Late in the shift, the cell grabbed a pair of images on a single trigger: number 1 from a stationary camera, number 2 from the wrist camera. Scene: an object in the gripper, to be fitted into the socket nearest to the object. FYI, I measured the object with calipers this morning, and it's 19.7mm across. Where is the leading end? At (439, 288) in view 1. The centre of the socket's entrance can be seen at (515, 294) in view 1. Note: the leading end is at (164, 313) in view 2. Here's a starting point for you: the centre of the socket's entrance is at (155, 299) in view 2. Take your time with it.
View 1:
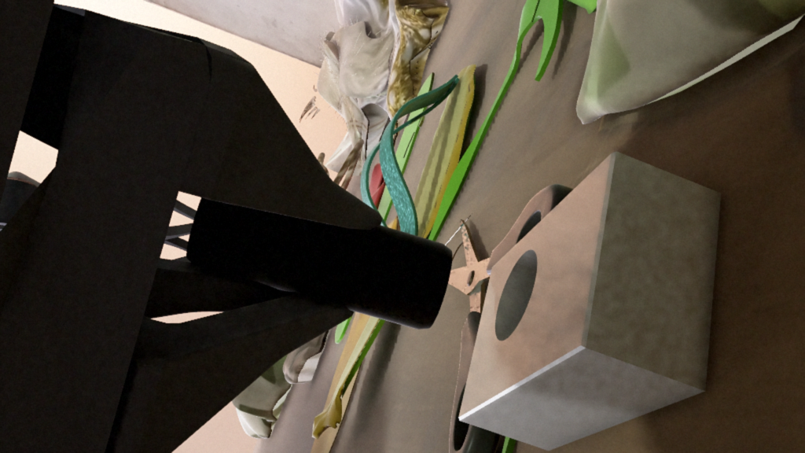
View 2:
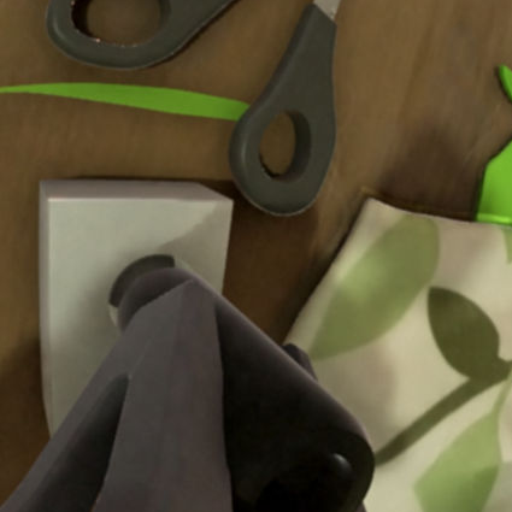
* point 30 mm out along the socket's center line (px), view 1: (390, 248)
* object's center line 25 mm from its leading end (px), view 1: (330, 257)
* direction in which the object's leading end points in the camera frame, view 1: [0.95, 0.28, 0.11]
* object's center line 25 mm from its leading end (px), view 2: (209, 373)
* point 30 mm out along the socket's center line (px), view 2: (203, 365)
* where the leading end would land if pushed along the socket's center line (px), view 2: (142, 283)
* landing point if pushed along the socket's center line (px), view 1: (505, 313)

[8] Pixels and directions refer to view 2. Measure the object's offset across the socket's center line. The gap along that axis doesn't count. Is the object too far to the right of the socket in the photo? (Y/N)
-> N

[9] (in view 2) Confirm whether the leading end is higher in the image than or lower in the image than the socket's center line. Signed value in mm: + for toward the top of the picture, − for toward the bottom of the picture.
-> 4.2

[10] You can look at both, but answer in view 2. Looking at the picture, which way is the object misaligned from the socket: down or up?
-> Up

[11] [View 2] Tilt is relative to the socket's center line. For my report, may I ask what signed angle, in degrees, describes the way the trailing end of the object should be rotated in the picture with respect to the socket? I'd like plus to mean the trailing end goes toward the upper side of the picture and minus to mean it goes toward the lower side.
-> -3.7°

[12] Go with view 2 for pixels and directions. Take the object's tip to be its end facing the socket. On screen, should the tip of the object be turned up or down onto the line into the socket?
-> up

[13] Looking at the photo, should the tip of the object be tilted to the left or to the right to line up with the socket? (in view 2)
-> To the left.

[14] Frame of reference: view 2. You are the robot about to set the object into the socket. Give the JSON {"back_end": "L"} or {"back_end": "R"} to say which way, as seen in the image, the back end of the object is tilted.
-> {"back_end": "L"}

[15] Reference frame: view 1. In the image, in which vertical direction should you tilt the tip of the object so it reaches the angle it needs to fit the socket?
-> Down

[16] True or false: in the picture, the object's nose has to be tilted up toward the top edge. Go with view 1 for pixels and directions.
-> False
